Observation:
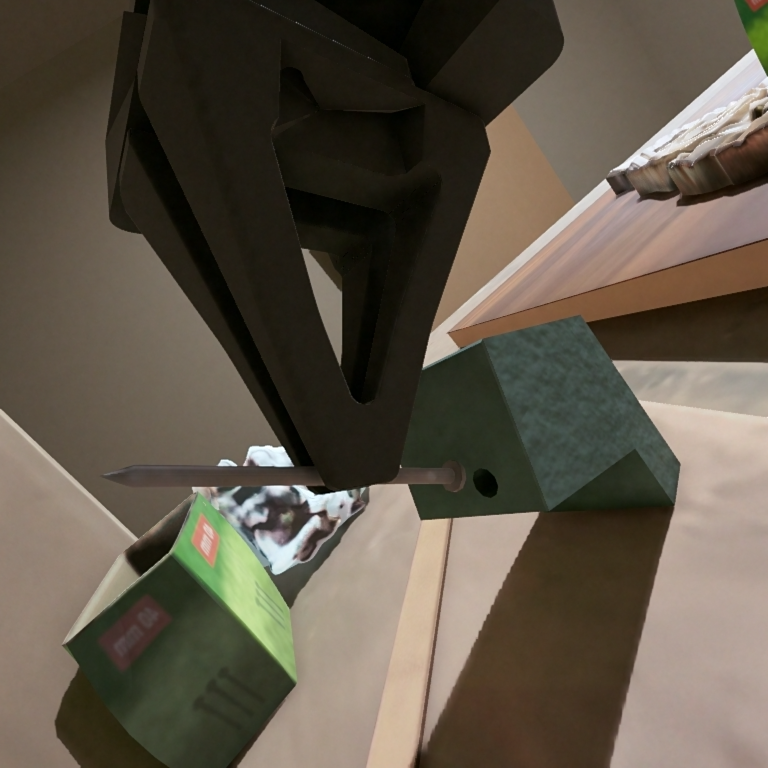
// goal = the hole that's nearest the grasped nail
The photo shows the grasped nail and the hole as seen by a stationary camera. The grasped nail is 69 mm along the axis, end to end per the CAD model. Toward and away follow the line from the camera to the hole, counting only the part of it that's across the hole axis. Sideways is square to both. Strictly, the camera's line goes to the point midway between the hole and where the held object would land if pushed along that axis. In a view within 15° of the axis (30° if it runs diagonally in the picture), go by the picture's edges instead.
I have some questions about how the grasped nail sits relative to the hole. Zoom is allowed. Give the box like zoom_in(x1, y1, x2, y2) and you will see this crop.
zoom_in(350, 380, 530, 560)
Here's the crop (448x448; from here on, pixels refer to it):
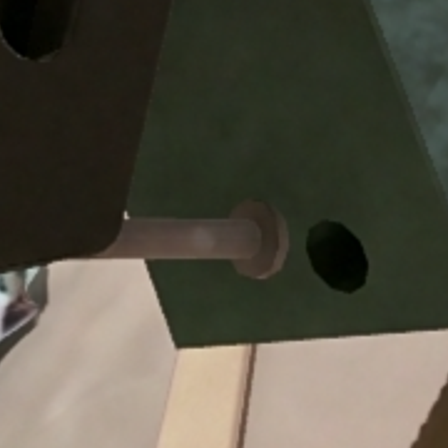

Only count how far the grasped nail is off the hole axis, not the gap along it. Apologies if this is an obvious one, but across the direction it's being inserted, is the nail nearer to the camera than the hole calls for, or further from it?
nearer

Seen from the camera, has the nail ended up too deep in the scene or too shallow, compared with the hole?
Too shallow

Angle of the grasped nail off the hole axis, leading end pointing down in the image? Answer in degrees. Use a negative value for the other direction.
18

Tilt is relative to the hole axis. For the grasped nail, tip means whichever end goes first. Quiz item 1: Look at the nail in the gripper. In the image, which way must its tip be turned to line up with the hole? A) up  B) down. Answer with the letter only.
A

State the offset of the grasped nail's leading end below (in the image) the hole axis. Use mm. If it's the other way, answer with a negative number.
-5

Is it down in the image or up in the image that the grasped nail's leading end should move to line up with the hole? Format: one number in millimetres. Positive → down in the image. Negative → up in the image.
5
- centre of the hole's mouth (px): (336, 256)
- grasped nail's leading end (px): (260, 238)
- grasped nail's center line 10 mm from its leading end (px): (176, 238)
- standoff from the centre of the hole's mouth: 11 mm
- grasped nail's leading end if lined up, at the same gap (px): (259, 299)
